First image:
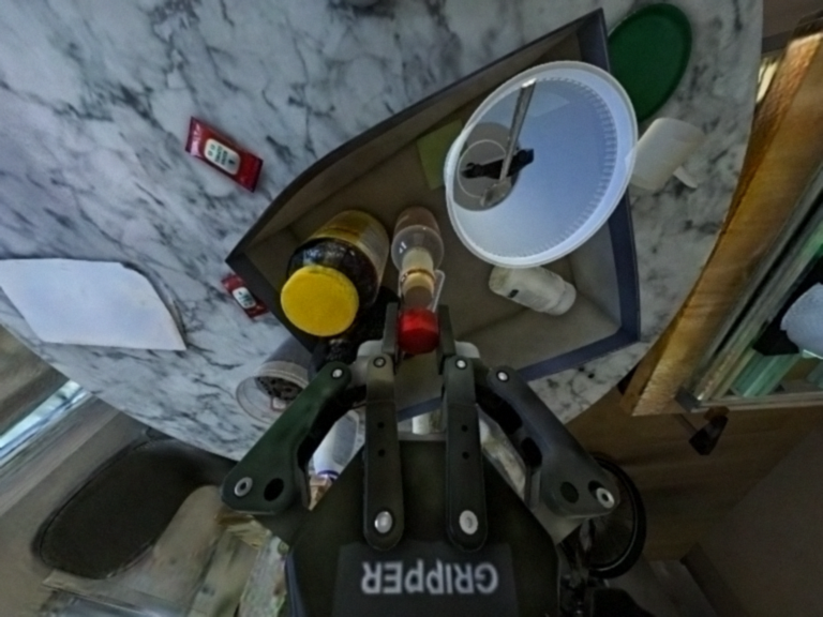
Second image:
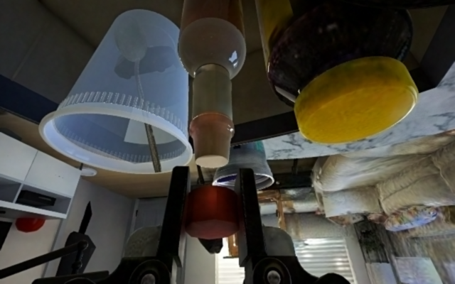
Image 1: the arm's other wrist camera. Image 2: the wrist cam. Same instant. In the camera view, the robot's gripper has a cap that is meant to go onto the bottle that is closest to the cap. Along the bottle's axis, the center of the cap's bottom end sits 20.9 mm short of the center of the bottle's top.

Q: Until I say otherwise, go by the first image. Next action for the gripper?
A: Tilt the cap's rear end 13° toward the viewer, pivoting on its leading end. Move the cap 4.7 mm toward the viewer. Then slide it straight on.
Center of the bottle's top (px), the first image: (418, 298)
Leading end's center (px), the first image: (418, 322)
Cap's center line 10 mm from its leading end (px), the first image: (418, 335)
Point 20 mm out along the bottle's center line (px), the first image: (418, 315)
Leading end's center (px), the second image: (212, 198)
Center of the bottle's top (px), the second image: (211, 161)
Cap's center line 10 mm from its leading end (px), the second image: (212, 219)
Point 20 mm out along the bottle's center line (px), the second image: (211, 199)
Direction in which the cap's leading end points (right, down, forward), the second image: [-0.04, -0.74, 0.67]
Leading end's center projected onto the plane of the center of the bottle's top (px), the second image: (212, 158)
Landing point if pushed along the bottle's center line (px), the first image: (417, 304)
